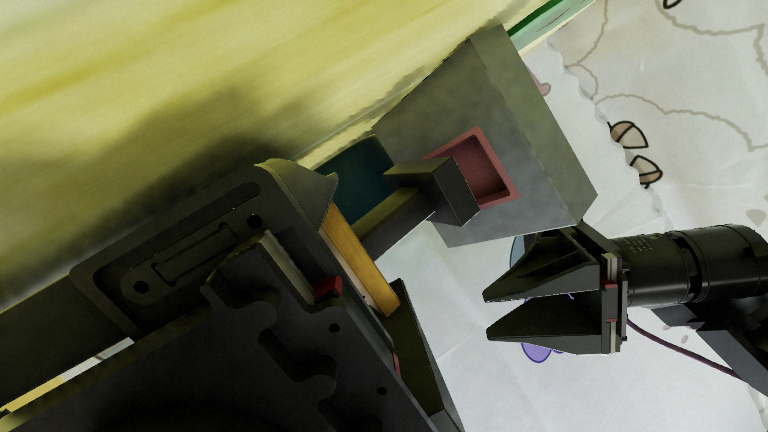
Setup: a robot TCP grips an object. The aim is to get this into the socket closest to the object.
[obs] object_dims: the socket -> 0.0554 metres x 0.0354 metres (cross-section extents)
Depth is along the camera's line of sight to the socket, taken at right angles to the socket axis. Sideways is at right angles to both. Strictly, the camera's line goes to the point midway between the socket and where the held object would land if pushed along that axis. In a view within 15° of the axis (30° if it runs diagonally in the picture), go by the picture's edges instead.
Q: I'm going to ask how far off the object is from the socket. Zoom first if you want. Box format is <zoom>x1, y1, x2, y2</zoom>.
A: <zoom>290, 0, 600, 310</zoom>
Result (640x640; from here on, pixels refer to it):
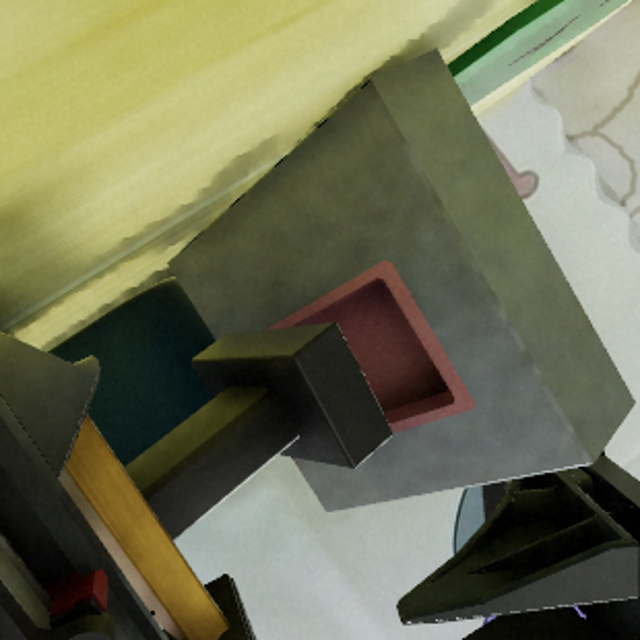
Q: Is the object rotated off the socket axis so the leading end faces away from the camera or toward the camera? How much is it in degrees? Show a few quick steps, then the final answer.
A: If it were straight, the object would be seen about 48° from end-on
It's seen about 62° from end-on
Its back end leans 62 - 48 = 14° away from the camera, so its leading end points toward the camera
Final answer: Toward, 14°
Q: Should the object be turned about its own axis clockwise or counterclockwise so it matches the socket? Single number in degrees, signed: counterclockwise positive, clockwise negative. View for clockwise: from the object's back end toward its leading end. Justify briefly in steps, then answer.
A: Across its leading end, its midline runs from (275, 326) to (329, 427)
Matched to the socket, that would run from (269, 328) to (336, 427)
So it's rolled about 11° clockwise
Final answer: 11
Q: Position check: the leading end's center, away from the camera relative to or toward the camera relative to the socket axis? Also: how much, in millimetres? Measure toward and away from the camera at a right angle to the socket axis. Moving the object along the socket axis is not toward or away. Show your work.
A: Leading end at (303, 378), socket at (340, 374)
Gap along the axis ≈ 16.8 mm
Pushed straight in, it lands at (341, 348)
Its miss has a component of 16.8 px toward the camera
Scale that way ≈ 2.74 px/mm
Offset = 16.8 / 2.74 = 6.1 mm
Final answer: Toward, 6.1 mm
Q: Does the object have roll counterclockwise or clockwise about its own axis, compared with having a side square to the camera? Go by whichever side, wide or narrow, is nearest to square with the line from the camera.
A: Clockwise
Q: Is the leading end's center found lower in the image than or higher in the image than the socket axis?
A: Higher
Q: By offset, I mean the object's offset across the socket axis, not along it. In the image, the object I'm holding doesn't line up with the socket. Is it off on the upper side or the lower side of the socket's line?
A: upper
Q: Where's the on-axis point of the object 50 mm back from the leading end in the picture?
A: (149, 501)
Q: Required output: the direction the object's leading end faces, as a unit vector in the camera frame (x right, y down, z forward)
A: [0.75, -0.59, 0.30]
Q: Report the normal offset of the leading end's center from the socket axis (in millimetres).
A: 8.1 mm
